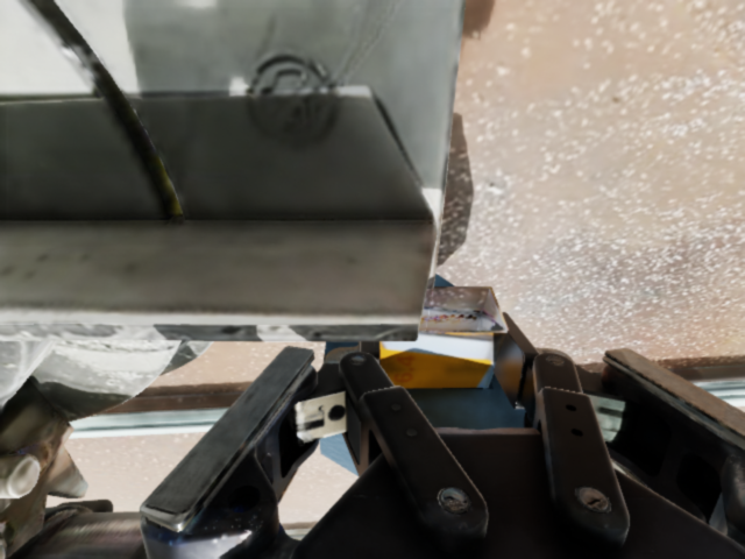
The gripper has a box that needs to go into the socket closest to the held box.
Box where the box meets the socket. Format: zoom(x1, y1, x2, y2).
zoom(310, 220, 540, 450)
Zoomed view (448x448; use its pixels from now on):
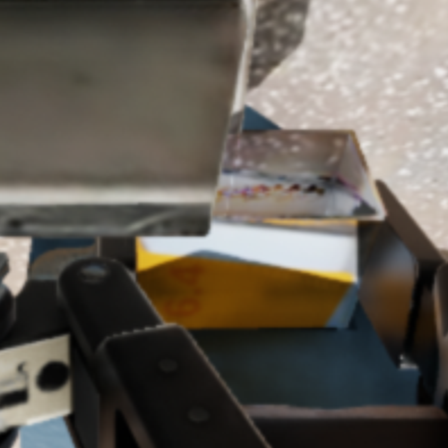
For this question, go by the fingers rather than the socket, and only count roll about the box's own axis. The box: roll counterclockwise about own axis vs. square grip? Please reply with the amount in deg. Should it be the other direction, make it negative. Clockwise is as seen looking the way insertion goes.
2
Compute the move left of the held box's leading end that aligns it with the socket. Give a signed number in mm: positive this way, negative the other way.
0.6
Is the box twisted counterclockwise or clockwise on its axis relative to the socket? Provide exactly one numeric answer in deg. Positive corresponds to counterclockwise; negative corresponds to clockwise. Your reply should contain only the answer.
2
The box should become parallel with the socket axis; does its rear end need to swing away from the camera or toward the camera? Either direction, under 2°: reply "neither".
away
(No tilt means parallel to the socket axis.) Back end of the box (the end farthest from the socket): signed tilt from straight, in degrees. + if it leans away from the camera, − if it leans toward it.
-3°
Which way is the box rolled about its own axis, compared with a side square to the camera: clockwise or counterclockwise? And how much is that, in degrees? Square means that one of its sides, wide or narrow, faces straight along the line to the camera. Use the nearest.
counterclockwise, 17°
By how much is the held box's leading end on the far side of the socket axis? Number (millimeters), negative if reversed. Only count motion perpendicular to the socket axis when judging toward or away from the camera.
-2.6
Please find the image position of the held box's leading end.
(227,279)
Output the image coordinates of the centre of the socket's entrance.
(226,274)
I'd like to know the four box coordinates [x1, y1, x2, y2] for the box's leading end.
[118, 236, 348, 329]
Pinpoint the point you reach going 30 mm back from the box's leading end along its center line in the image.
(246,187)
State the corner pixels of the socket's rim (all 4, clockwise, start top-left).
(110,224), (328,229), (357,330), (108,325)
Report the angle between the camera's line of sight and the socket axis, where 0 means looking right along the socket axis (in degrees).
42°
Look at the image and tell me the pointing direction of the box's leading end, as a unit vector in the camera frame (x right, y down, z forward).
[-0.04, 0.76, 0.65]
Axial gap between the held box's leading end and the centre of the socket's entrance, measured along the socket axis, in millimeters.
1.0 mm
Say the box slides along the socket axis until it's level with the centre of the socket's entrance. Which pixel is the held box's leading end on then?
(227,282)
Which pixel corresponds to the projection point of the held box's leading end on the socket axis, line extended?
(226,270)
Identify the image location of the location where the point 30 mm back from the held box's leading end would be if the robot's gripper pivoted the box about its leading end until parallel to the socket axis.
(244,181)
